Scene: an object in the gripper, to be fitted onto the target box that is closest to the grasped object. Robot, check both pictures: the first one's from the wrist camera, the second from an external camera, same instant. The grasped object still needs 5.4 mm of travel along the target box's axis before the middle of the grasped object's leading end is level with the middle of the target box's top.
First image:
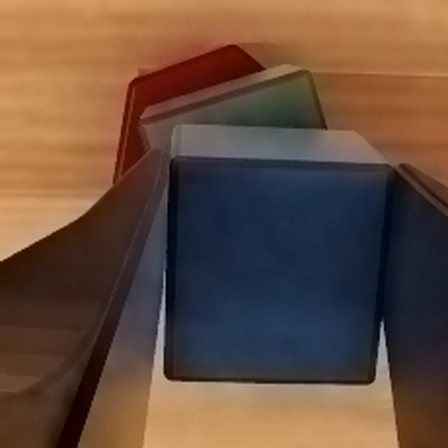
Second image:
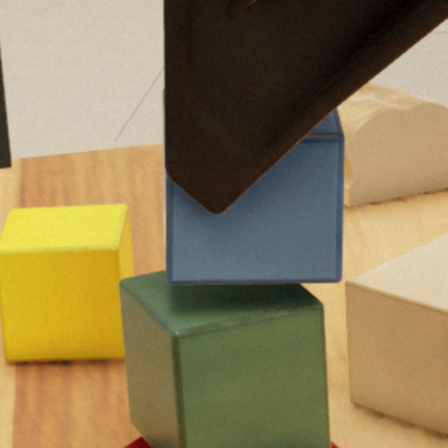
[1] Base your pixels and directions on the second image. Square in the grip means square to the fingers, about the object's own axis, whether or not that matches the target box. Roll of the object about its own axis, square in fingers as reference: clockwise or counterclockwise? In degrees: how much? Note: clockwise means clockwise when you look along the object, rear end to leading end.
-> 1 degree counterclockwise

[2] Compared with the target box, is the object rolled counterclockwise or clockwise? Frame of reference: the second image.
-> clockwise

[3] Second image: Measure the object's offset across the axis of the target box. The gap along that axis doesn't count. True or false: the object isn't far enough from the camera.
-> False

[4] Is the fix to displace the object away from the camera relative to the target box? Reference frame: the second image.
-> No

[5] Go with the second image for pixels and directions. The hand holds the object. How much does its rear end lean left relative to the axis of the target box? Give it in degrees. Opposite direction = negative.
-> -4

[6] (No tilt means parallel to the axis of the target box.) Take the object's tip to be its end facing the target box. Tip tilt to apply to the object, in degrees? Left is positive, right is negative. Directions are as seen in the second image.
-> -4°

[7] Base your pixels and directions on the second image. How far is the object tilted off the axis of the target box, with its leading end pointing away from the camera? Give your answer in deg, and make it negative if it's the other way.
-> 0

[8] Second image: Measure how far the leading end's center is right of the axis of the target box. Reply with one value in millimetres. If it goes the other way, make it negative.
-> 6.0

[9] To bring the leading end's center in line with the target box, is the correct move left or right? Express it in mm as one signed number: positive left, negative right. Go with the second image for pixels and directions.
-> 6.0

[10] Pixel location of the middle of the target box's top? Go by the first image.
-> (249, 179)

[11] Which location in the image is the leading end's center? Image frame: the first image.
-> (262, 223)

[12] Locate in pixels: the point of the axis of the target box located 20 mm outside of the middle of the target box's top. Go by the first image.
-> (259, 200)

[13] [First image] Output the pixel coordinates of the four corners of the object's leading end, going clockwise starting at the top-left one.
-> (173, 122), (360, 130), (344, 317), (167, 312)

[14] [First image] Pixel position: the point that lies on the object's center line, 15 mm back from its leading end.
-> (269, 250)

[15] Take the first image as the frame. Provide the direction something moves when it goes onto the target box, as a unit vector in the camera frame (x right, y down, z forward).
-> [-0.03, -0.21, 0.98]

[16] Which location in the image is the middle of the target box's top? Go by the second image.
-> (218, 289)

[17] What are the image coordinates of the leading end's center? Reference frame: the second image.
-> (250, 255)

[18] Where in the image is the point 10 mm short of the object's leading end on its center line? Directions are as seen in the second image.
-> (250, 202)

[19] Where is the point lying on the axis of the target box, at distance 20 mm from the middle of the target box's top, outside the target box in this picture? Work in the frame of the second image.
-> (211, 184)

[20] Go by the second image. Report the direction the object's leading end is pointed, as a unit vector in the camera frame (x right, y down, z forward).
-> [0.04, 0.92, 0.39]

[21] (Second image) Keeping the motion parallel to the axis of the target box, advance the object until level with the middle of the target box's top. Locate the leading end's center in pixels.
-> (251, 282)

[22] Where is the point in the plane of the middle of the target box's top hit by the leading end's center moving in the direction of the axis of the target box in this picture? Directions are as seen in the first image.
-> (259, 216)

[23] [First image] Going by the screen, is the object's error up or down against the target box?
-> The error is down on the screen.

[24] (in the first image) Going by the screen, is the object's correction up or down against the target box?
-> The correction is up on the screen.

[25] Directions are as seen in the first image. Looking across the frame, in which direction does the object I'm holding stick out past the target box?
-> To the right.
